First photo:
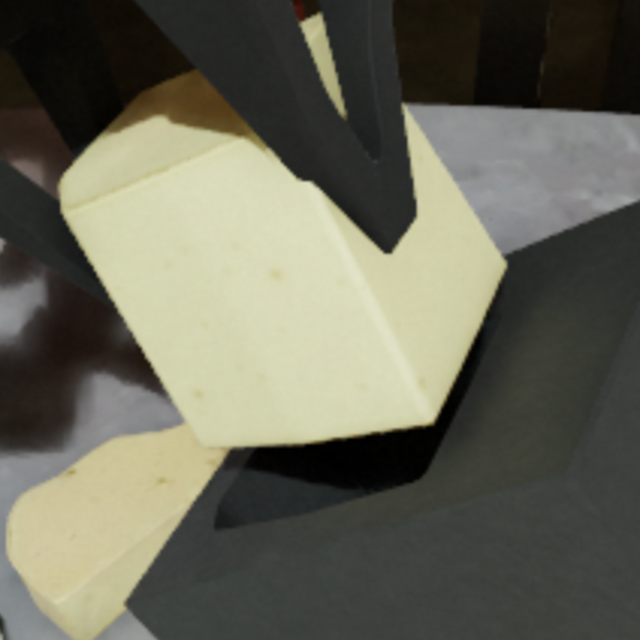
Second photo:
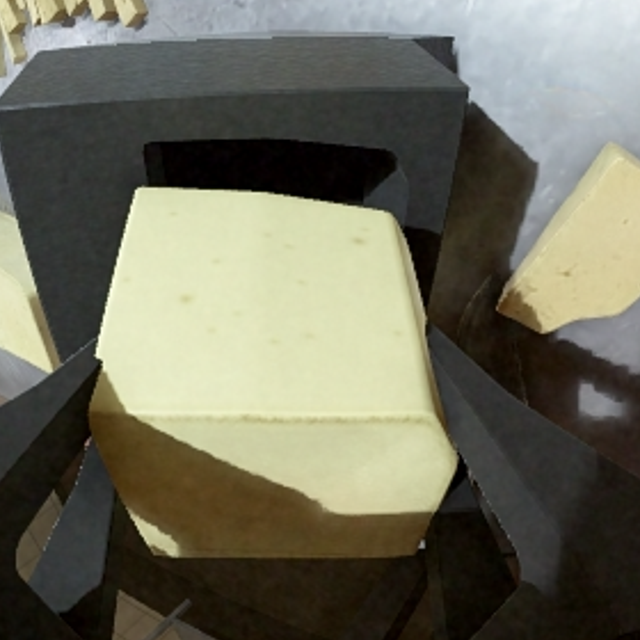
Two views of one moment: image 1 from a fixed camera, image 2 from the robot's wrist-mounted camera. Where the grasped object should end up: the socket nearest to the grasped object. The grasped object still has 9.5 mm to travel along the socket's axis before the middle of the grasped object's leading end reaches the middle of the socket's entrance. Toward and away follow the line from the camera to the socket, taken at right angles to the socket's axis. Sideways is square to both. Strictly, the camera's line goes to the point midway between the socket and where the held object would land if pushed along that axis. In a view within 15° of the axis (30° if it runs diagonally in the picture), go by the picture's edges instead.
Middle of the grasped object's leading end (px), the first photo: x=344, y=367
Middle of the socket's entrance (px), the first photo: x=346, y=432
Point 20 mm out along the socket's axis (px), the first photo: x=284, y=354
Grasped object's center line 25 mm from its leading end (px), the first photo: x=281, y=262
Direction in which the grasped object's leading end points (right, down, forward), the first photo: [0.42, 0.72, 0.55]
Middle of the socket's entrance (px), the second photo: x=283, y=229
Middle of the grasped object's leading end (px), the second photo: x=275, y=278
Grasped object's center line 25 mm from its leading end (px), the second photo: x=272, y=353
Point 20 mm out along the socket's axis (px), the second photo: x=296, y=280
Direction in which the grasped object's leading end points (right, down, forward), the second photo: [-0.02, -0.50, 0.87]
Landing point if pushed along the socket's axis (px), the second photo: x=270, y=254
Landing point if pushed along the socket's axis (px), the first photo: x=372, y=403

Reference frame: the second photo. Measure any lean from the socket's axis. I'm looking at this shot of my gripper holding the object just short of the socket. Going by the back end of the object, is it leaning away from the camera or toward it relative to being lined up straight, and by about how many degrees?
Toward the camera, 3°

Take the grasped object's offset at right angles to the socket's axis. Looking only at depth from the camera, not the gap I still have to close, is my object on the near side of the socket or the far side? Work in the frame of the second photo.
It's on the far side.

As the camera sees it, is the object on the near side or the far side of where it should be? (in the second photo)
the far side

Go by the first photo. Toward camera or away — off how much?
3.5 mm away from the camera.

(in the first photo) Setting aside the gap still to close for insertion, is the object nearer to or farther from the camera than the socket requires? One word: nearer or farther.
farther
